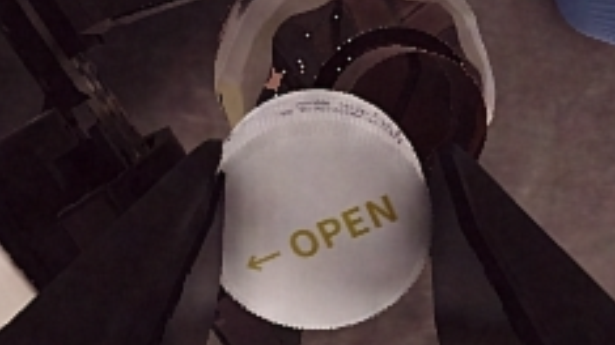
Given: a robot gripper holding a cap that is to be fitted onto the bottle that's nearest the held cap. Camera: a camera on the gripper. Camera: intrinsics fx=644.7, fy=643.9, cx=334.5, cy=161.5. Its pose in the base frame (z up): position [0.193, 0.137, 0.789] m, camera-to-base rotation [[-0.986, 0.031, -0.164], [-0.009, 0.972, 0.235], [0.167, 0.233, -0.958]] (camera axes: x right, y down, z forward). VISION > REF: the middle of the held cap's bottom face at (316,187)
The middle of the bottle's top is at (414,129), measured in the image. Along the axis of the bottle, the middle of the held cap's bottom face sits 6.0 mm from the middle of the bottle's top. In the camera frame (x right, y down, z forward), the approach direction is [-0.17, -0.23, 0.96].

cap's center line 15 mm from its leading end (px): (317,234)
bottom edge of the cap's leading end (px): (317,275)
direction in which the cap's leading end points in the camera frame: [-0.03, -0.36, 0.93]
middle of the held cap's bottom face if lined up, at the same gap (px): (426,136)
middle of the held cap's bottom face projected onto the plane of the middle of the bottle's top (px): (311,177)

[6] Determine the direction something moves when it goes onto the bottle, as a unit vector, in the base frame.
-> [0.00, 0.00, -1.00]

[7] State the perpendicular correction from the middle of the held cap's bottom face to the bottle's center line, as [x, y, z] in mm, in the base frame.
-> [-16.4, -7.2, 0.0]

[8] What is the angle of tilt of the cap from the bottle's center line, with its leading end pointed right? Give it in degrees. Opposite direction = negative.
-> 8

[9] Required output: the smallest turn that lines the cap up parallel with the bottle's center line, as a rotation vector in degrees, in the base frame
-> [7, -7, 0]

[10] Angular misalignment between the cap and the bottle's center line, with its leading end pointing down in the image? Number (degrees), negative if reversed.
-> -7

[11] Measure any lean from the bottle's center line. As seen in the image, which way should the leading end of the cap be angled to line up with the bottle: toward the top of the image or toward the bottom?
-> bottom

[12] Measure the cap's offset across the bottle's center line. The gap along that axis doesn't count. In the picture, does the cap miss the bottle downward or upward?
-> It misses downward in the picture.

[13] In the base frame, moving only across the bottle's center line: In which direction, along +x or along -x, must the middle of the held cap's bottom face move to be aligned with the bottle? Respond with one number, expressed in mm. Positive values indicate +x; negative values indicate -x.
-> -16.4
